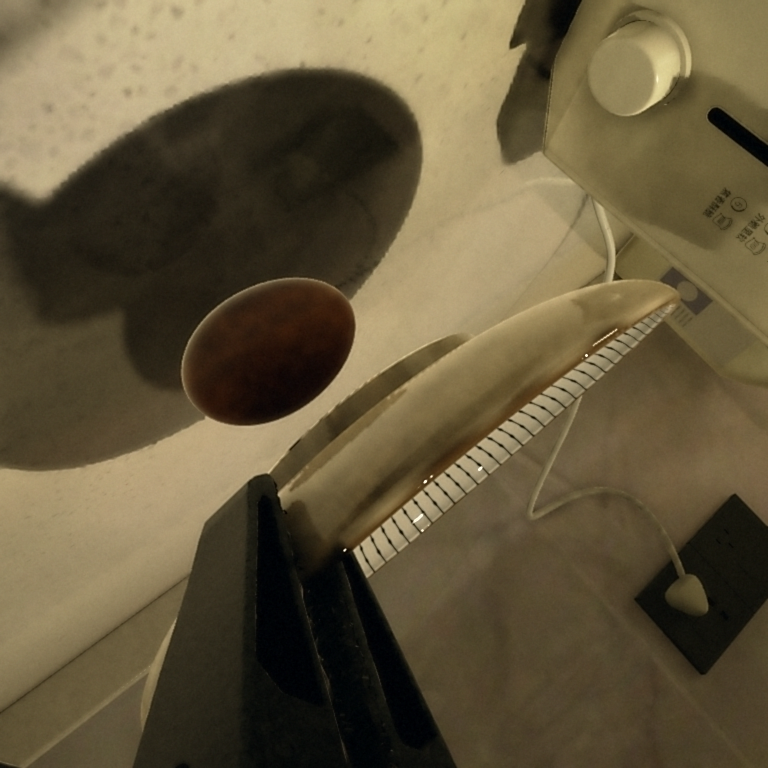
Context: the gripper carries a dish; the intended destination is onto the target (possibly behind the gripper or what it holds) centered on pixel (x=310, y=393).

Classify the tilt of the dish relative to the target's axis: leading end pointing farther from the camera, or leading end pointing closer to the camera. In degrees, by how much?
0 degrees
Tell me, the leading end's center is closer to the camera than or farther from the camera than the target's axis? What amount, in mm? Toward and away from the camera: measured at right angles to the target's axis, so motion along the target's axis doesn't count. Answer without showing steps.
closer, 10.9 mm
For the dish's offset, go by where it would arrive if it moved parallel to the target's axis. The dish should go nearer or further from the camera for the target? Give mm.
Further, 10.9 mm.
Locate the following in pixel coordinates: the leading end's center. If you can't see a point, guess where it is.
(361, 429)
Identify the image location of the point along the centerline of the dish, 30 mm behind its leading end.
(427, 508)
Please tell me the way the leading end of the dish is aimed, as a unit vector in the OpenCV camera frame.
[-0.63, -0.74, 0.22]
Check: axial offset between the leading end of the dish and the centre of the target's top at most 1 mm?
no
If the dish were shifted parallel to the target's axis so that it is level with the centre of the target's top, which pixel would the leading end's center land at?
(316, 375)
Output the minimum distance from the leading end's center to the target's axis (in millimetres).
12.0 mm
